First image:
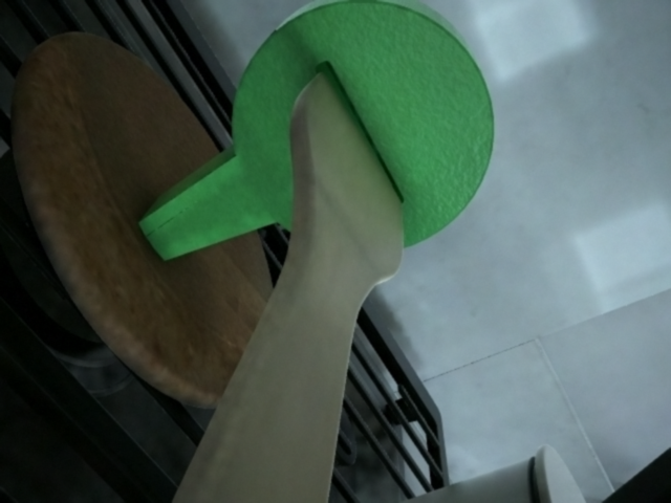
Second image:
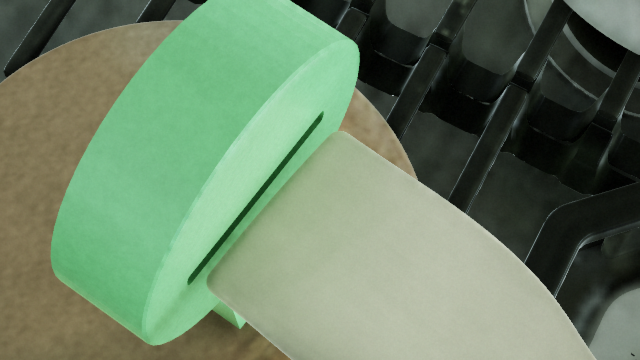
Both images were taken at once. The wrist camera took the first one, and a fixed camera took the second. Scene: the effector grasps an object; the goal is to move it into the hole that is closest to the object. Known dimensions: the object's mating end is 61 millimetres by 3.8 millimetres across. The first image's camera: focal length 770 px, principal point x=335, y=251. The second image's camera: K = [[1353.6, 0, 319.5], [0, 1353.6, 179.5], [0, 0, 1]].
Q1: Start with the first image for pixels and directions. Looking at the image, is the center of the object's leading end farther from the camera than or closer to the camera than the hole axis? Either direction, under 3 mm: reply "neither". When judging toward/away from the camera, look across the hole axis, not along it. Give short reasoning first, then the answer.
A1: The first image: leading end at x=360, y=140, hole at x=361, y=136
The second image: leading end at x=268, y=202, hole at x=257, y=196
Let g be the gap along the axis, d the offset away from the first image's camera, and s the offset to the right in the first image
s ≈ 0.2 mm
In the first image it looks 1.2 mm out along the axis: 0.3 g + 0.95 d = 1.2
In the second image it looks 3.5 mm out along the axis: 0.97 g + 0.2 d - 0.13 s = 3.5
Solving: g = 3.6 mm, d = 0.1 mm
Final answer: neither
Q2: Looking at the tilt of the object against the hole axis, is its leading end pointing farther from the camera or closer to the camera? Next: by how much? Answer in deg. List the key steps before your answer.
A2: If it were straight, the object would be seen about 18° from end-on
It's seen about 15° from end-on
Its rear end leans 18 - 15 = 3° closer to the camera, so its leading end points farther from the camera
Final answer: 3° farther
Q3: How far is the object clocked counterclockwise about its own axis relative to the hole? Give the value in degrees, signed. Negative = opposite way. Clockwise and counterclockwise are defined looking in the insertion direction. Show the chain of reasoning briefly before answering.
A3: Across its leading end, its midline runs from x=323, y=77 to x=396, y=199
Matched to the hole, that would run from x=326, y=75 to x=393, y=201
So it's rolled about 3° counterclockwise
Final answer: 3
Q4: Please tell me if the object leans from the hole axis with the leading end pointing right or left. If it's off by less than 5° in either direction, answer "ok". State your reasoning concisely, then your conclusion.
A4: Leading end at x=360, y=140
50 mm back along its center line: x=349, y=178
If it were straight, that would be at x=352, y=186
The difference has a component of 3.7 px left
At about 3.12 px/mm, that's 3.7 / 3.12 = 1.2 mm
Its rear end leans asin(1.2 / 50) = 1° that way, so its leading end points right
Final answer: ok
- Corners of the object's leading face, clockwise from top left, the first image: x=319, y=79, x=326, y=75, x=400, y=197, x=393, y=201
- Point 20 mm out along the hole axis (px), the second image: x=316, y=235
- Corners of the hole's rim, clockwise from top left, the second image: x=324, y=108, x=323, y=118, x=187, y=287, x=186, y=279
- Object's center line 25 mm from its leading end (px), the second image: x=339, y=255
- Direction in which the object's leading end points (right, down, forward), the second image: [-0.78, -0.58, 0.23]
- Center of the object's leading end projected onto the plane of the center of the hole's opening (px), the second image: x=258, y=195
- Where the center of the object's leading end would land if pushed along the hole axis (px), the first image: x=361, y=137
